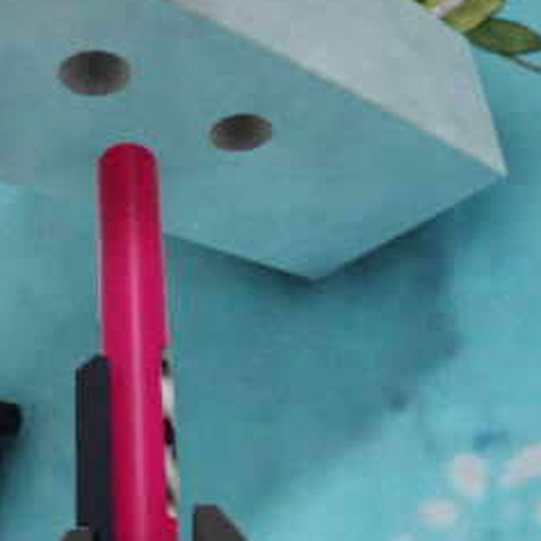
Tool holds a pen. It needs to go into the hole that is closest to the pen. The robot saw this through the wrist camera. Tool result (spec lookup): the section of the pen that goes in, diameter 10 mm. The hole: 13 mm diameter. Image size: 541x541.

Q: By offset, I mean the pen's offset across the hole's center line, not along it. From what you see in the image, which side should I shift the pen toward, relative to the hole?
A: The left
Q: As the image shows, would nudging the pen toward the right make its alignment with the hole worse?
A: Yes
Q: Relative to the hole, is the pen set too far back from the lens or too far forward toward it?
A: Too far back from the lens, 2 mm.
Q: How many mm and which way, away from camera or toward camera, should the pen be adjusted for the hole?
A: 2 mm toward the camera.
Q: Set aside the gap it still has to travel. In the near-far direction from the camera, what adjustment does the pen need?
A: Move it nearer the camera.
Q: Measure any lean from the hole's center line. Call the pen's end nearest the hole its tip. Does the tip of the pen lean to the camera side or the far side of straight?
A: It leans to the far side, by 8.0°.
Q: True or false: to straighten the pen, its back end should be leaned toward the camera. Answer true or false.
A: false
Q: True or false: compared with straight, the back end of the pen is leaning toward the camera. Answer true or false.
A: true
